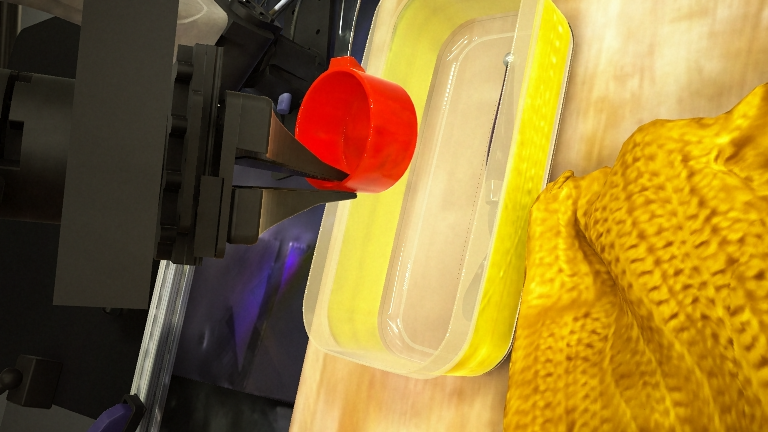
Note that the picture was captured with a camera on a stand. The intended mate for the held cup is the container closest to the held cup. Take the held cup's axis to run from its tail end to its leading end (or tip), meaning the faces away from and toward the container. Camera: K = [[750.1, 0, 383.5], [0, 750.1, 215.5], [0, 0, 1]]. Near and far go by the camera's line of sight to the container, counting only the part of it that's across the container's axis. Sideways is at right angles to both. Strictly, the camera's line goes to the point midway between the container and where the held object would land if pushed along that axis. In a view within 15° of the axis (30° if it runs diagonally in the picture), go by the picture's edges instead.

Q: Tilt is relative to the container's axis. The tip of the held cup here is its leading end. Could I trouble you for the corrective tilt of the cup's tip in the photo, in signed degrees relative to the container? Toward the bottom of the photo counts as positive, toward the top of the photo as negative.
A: +11.9°
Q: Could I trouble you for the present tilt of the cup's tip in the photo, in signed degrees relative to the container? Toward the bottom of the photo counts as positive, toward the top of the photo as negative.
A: -11.9°
